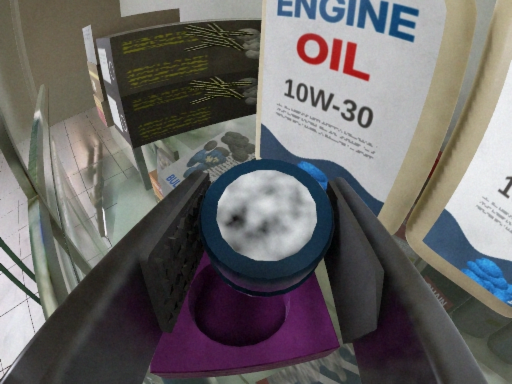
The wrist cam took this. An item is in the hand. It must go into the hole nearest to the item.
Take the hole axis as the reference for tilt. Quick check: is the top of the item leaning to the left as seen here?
Yes.
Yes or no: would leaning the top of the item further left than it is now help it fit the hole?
no
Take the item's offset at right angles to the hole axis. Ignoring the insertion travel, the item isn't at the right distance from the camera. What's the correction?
Bring it closer to the camera.
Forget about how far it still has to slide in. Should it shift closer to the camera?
Yes
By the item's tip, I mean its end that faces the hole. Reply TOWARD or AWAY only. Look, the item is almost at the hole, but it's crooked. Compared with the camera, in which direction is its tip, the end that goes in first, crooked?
AWAY
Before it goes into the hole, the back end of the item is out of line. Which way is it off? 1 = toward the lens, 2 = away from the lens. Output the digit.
1
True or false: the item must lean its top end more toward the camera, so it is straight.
False
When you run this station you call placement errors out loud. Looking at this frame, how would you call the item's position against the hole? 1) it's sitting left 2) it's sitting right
2
